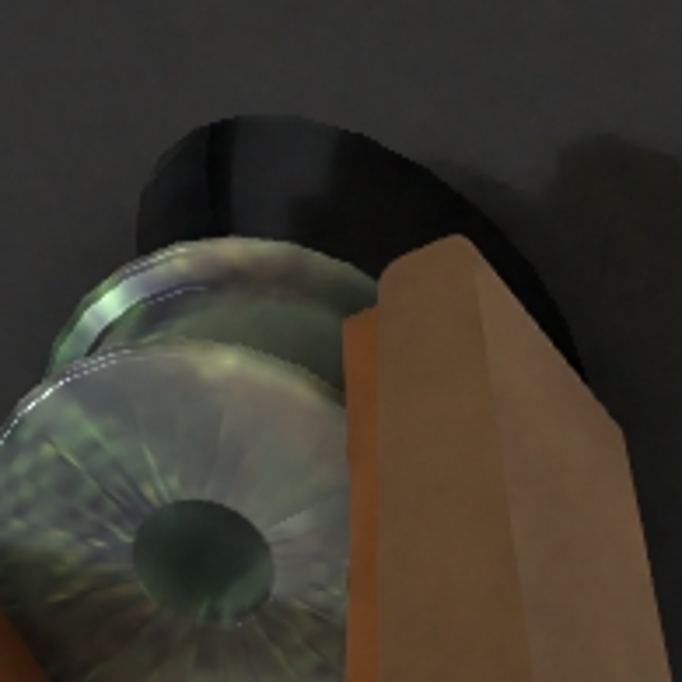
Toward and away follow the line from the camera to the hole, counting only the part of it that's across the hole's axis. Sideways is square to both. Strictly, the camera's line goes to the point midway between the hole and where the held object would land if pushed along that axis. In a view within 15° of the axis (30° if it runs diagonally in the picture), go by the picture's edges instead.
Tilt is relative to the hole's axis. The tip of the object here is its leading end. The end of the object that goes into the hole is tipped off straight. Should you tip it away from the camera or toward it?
toward

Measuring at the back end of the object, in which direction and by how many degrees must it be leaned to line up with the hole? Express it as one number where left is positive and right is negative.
+8.3°

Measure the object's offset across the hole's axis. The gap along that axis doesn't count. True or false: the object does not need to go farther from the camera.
False
